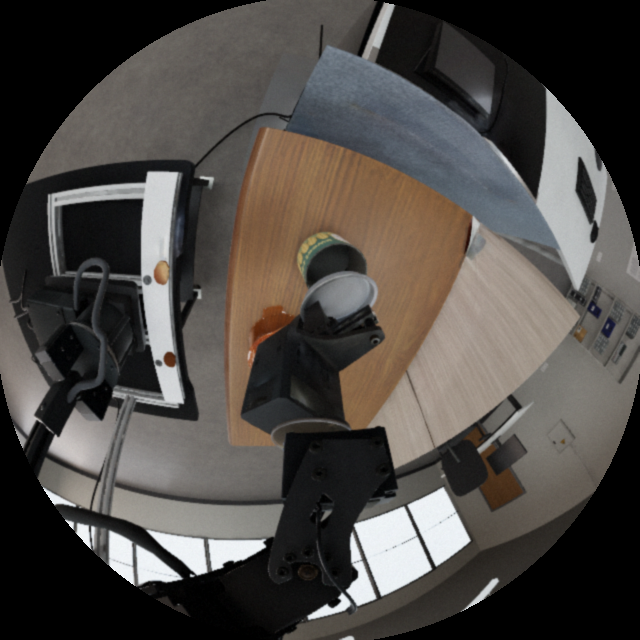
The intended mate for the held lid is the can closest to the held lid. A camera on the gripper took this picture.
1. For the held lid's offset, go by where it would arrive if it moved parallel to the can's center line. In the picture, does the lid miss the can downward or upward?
It misses downward in the picture.
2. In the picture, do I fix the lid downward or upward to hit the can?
Fix it upward in the picture.
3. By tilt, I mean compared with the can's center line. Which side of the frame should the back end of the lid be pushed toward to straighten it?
Left
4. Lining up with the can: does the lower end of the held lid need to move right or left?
Right
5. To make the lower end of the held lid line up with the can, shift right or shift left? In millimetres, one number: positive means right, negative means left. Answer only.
+13.0
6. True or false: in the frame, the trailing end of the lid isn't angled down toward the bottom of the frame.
False
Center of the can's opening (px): (337, 274)
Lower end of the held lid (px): (337, 297)
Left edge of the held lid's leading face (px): (302, 303)
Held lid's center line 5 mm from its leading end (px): (339, 302)
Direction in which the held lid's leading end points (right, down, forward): [-0.28, -0.78, 0.55]
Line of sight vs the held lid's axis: 53°
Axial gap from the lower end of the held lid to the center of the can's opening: 40.8 mm
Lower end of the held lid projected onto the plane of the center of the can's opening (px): (324, 278)
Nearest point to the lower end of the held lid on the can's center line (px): (352, 292)
